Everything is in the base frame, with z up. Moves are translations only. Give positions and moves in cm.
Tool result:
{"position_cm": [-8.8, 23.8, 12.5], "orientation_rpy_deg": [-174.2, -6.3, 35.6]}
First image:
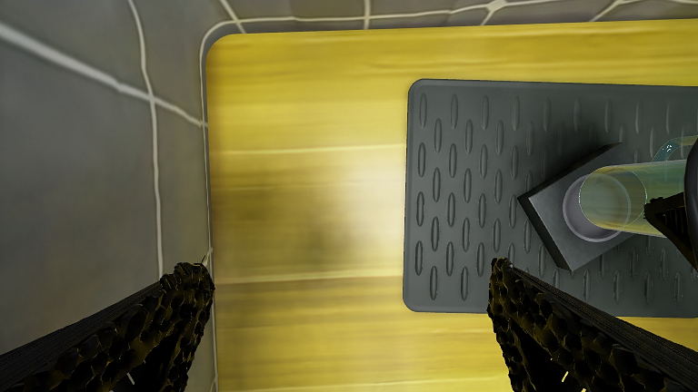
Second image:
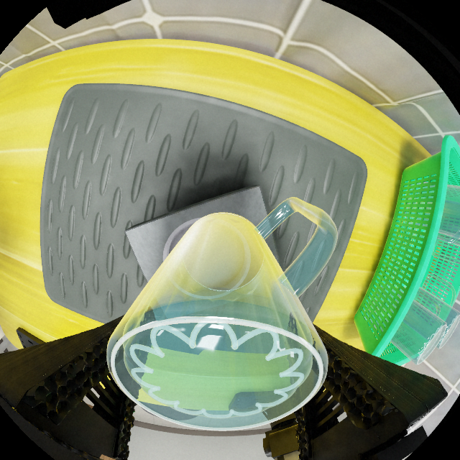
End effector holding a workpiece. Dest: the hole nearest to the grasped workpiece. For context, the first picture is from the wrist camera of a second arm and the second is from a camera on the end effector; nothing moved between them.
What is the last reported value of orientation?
[-174.2, -6.3, 35.6]

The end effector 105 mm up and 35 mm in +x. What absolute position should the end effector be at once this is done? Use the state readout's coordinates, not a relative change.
[-5.3, 23.8, 23.0]
